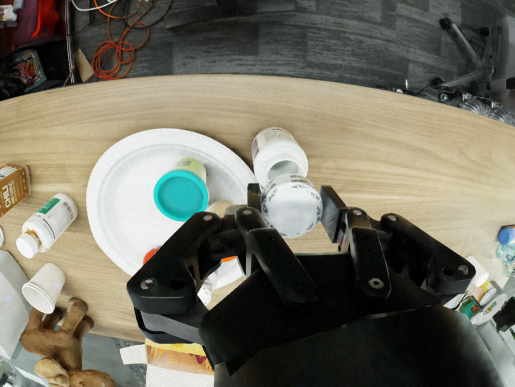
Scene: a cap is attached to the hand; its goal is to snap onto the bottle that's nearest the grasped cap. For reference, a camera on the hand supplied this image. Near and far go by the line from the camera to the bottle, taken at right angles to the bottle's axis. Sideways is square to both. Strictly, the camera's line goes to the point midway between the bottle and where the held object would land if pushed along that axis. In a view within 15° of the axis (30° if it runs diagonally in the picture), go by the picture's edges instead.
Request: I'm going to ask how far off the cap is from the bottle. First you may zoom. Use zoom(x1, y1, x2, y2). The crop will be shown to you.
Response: zoom(230, 120, 340, 230)
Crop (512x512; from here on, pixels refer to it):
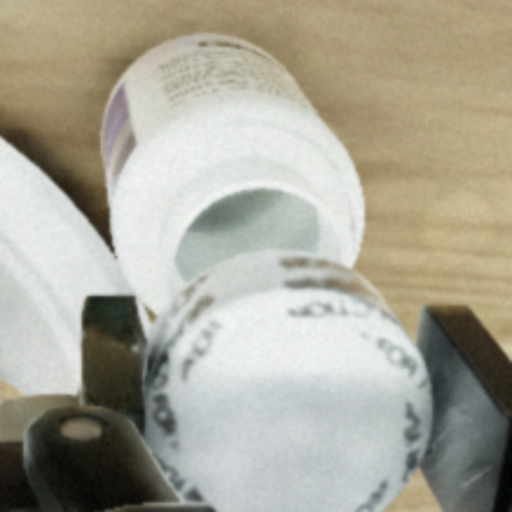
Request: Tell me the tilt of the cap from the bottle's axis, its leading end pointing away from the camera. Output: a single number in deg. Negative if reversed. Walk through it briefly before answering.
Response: If it were straight, the cap would be seen about 29° from end-on
It's seen about 27° from end-on
Its rear end leans 29 - 27 = 2° towards the camera, so its leading end points away from the camera
Final answer: 2
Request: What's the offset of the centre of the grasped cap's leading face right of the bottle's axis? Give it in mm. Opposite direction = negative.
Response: -3.6
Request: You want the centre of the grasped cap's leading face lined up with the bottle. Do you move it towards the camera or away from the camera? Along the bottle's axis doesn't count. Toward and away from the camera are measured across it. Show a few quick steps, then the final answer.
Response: Leading end at (270, 371), bottle at (258, 270)
Gap along the axis ≈ 30.4 mm
Pushed straight on, it lands at (241, 286)
Its miss has a component of 9.1 px away from the camera
Scale that way ≈ 5.55 px/mm
Offset = 9.1 / 5.55 = 1.6 mm
Final answer: Towards
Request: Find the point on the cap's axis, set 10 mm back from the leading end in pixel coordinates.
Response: (281, 403)
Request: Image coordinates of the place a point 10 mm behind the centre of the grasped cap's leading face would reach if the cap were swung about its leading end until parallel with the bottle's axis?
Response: (281, 405)
